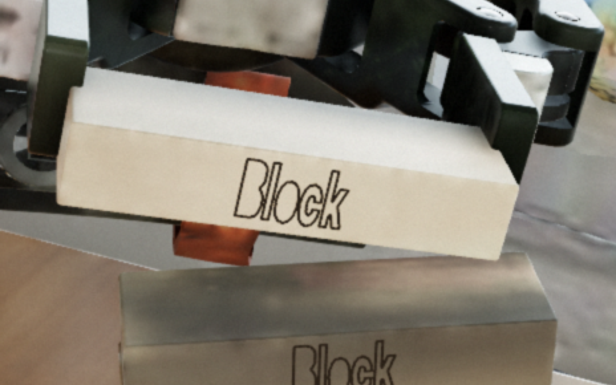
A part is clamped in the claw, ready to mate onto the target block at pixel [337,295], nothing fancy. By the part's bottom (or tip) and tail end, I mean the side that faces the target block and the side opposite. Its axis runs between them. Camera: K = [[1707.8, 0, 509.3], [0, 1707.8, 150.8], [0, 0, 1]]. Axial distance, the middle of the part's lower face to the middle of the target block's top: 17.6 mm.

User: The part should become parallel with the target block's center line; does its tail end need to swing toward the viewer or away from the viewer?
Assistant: Toward
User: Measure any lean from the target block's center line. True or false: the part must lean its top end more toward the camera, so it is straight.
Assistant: True
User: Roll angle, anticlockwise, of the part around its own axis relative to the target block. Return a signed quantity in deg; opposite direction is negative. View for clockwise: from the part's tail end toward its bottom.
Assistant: 0
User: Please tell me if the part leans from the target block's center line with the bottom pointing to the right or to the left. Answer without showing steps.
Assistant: Left
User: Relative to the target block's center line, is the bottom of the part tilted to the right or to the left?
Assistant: Left
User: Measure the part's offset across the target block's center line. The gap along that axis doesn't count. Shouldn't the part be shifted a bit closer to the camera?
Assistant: Yes
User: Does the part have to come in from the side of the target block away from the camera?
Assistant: Yes
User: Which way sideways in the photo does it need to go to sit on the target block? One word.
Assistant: right
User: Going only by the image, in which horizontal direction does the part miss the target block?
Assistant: Leftward
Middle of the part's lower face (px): [278, 202]
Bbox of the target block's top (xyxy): [116, 248, 561, 348]
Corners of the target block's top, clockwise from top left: [116, 270], [526, 248], [561, 321], [121, 348]
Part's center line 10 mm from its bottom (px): [290, 150]
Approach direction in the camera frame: [-0.08, 0.89, 0.45]
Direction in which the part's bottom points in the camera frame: [-0.26, 0.89, 0.37]
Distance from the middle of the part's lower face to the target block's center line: 10.9 mm
